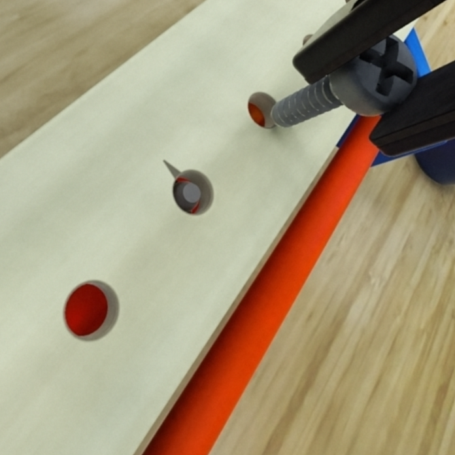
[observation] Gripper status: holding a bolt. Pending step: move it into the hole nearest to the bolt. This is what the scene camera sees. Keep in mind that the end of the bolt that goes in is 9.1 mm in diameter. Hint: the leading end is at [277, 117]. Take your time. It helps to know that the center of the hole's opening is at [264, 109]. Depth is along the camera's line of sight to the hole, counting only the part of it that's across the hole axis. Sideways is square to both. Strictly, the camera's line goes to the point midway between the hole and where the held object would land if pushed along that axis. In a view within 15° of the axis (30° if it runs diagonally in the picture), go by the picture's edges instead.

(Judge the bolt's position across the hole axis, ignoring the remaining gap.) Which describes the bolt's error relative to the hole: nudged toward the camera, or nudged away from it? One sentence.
It's nudged away from the camera.
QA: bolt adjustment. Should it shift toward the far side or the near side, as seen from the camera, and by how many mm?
Near side, 1.0 mm
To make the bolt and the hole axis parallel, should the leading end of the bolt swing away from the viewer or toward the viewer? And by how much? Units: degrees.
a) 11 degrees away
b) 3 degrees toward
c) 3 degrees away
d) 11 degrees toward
d
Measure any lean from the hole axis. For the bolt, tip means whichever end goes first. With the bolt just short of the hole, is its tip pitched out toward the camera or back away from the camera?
Back away from the camera
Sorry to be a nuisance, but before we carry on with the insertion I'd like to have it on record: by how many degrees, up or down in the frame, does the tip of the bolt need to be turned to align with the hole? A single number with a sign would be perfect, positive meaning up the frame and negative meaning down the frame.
-2°
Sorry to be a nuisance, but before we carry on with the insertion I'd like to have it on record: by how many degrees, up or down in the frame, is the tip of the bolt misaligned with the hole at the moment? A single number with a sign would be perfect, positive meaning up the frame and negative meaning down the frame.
+2°
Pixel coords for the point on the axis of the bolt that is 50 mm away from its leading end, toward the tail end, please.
[387, 65]
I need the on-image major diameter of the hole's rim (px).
37 px
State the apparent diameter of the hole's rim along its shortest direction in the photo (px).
27 px
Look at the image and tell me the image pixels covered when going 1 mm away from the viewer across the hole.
2.2
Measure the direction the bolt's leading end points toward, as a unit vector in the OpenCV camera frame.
[-0.31, 0.21, 0.92]
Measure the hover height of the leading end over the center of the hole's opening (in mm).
2.7 mm
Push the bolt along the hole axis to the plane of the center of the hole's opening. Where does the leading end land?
[273, 119]
